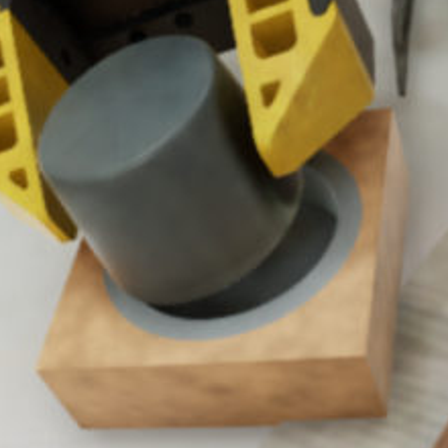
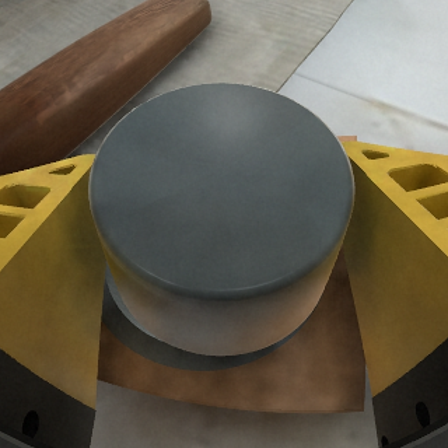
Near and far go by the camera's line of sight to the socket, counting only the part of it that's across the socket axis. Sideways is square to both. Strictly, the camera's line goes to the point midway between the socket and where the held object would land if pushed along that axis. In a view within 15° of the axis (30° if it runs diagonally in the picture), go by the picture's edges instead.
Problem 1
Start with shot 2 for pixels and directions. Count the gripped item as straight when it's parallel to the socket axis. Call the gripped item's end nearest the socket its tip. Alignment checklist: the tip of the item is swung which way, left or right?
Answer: left

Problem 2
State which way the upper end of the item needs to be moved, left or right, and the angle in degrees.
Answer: Left, 9 degrees

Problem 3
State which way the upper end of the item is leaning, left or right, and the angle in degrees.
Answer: Right, 9 degrees

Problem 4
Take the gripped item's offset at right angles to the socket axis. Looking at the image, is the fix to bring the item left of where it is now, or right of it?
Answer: The fix is to bring it left.

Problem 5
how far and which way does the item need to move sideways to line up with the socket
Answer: 4.3 mm left

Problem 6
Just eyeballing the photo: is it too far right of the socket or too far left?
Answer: It's too far right.

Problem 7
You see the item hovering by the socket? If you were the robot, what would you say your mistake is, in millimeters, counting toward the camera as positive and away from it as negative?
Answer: +5.6 mm

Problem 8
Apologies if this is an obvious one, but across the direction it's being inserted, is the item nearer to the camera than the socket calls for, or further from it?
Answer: nearer
